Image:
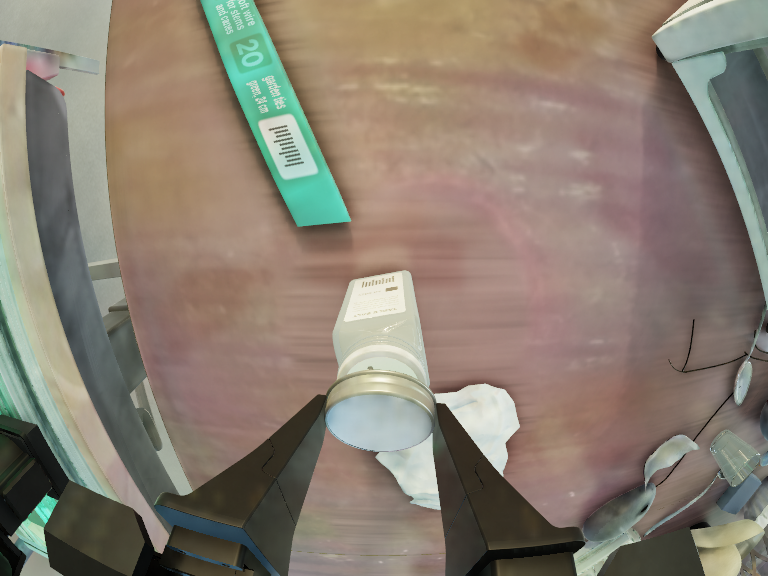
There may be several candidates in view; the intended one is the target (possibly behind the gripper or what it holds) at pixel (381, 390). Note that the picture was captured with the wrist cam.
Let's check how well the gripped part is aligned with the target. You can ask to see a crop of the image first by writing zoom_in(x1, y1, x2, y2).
zoom_in(280, 320, 430, 470)
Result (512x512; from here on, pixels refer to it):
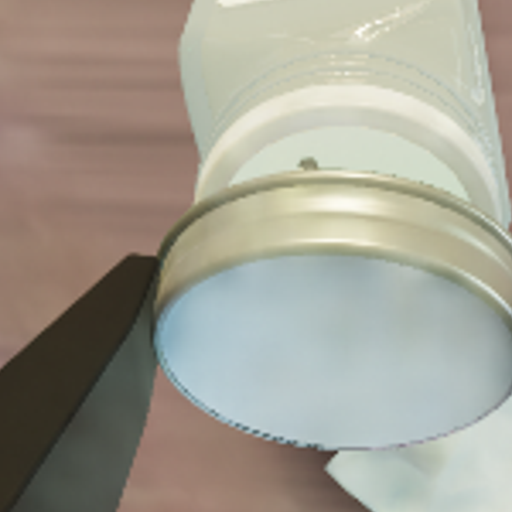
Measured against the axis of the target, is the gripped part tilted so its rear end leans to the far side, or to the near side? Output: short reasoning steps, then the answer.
If it were straight, the gripped part would be seen about 36° from end-on
It's seen about 53° from end-on
Its rear end leans 53 - 36 = 17° to the far side, so its leading end points to the near side
So: Far side
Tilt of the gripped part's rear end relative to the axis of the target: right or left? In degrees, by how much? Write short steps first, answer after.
Leading end at (344, 289)
10 mm back along its center line: (339, 358)
If it were straight, that would be at (342, 341)
The difference has a component of 2.6 px left
At about 8.93 px/mm, that's 2.6 / 8.93 = 0.3 mm
Its rear end leans asin(0.3 / 10) = 2° that way, so its leading end points right
So: Left, 2°
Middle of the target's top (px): (344, 241)
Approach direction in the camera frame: [0.01, -0.32, 0.95]
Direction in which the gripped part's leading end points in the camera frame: [0.05, -0.58, 0.81]
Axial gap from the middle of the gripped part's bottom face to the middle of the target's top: 10.0 mm
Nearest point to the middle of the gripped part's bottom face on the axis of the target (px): (343, 288)
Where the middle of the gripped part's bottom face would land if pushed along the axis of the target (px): (345, 242)
